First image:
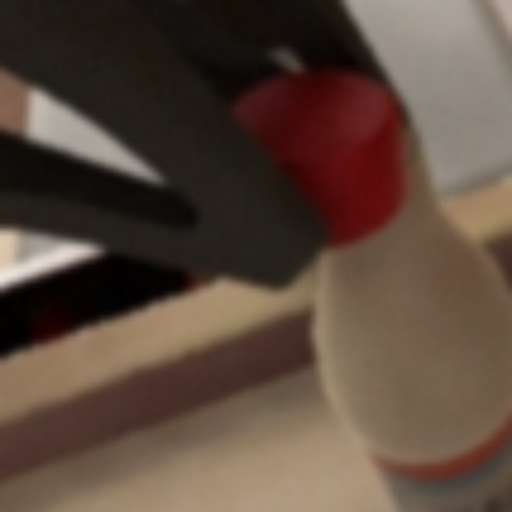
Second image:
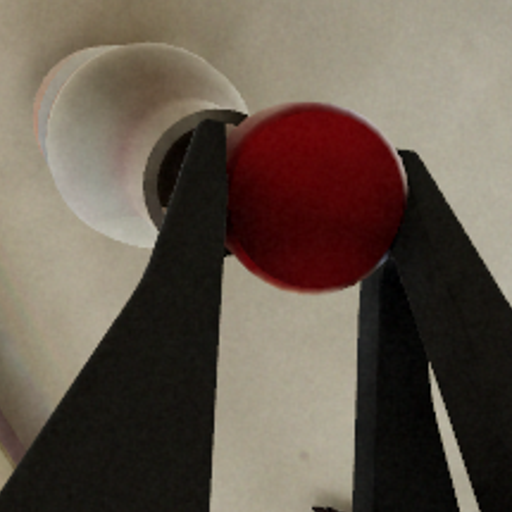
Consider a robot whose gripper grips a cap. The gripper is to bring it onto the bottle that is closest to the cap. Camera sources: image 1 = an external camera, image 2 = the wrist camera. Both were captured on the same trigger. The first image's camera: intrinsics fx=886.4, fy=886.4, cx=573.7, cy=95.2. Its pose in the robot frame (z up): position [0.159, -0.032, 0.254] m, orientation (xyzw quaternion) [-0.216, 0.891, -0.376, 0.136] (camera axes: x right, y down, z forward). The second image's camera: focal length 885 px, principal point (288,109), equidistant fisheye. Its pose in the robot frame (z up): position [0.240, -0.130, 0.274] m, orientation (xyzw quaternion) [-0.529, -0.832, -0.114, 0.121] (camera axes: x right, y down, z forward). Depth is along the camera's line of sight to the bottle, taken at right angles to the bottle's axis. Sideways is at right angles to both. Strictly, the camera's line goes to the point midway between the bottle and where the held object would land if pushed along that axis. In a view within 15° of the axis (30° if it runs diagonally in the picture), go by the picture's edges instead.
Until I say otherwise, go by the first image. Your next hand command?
Tilt the cap's back end 8.2 deg left and 5.6 deg to the near side, pivoting on its leading end. Move the cap 6.2 mm right and 8.7 mm to the far side. Then slide it straight on.
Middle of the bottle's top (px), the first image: (354,153)
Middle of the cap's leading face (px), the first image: (324,192)
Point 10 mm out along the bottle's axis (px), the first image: (337,108)
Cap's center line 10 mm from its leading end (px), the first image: (313,138)
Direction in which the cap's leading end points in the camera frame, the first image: [-0.01, 0.82, 0.57]
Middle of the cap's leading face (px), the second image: (297,191)
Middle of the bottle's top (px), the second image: (217,184)
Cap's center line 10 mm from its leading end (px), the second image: (311,197)
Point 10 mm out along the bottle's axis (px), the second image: (236,195)
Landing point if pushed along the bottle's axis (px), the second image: (289,188)
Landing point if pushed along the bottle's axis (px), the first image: (330,206)

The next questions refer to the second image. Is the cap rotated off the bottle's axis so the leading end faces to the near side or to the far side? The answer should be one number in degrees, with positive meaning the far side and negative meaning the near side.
10.0

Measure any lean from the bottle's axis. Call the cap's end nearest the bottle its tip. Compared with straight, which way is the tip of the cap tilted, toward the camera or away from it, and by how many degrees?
Away from the camera, 10.0°
